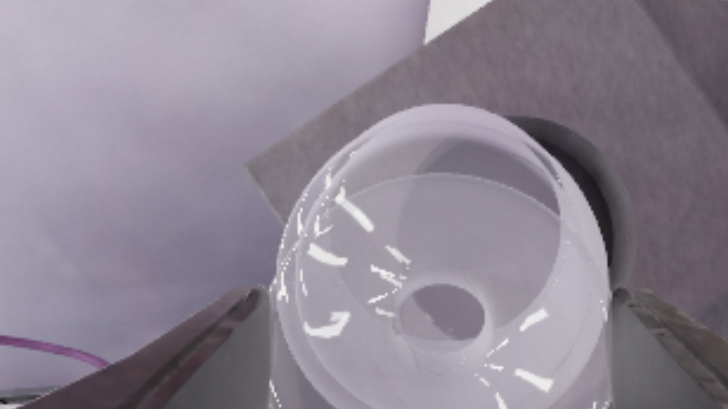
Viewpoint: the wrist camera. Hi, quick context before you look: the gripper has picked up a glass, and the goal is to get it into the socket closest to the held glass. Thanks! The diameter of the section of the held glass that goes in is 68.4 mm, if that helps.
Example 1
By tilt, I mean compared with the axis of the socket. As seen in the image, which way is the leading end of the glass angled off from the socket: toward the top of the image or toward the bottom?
top
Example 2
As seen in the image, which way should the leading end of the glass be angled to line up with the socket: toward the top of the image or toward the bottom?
bottom
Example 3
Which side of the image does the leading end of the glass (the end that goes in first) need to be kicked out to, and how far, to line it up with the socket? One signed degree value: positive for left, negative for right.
2°
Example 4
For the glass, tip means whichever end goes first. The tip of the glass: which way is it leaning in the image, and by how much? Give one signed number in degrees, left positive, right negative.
-2°
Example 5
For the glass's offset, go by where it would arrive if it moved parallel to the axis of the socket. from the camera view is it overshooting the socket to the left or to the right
to the left
